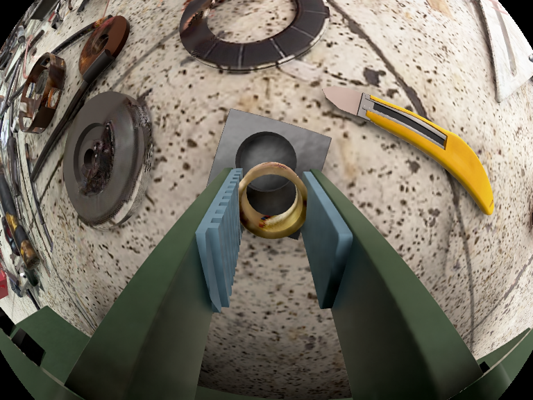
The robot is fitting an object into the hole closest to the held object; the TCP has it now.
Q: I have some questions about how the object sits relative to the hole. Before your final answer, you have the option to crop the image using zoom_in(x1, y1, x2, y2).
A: zoom_in(180, 100, 360, 280)
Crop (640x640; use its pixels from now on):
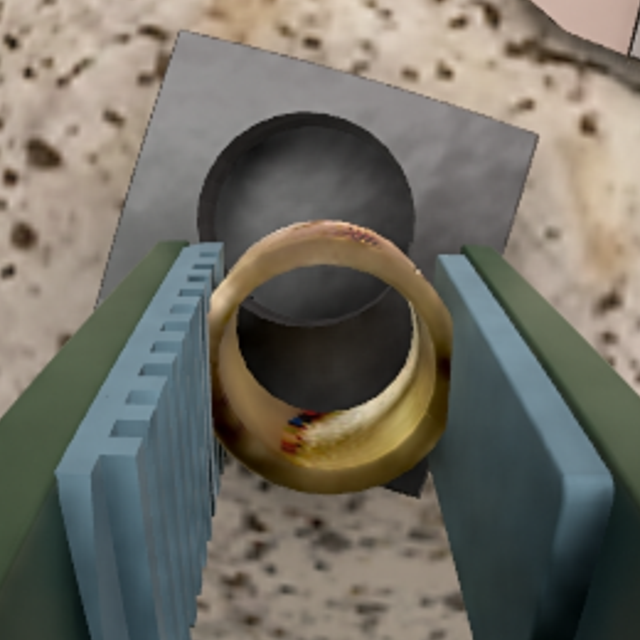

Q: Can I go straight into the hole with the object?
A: Not yet. Tilt the object's back end 5° left and 8° up in the image, pivoting on its leading end. Shift the object 3.0 mm left and 13.3 mm up in the image. Then slide it straight in.
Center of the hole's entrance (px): [304, 219]
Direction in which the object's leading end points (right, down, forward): [0.01, -0.26, 0.97]

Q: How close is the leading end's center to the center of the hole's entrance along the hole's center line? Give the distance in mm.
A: Hard to tell when looking along the axis: probably 4 to 15 mm. A look from the side would settle it.
